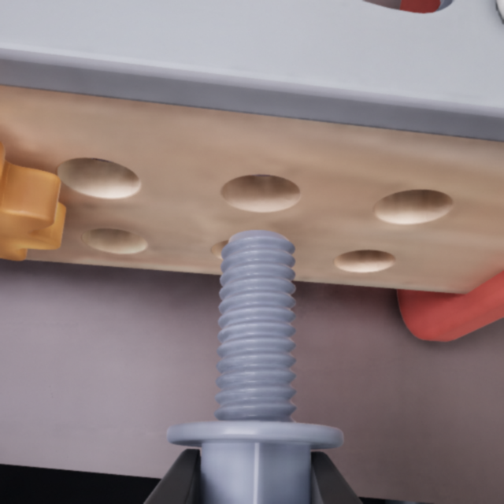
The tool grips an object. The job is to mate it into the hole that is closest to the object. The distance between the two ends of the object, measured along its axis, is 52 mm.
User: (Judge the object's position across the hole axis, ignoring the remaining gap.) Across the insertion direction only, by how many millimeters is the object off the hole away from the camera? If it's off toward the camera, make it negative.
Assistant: +2 mm

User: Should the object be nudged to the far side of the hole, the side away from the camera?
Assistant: No

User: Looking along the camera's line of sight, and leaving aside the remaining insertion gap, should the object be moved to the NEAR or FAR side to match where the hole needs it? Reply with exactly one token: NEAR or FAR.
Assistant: NEAR
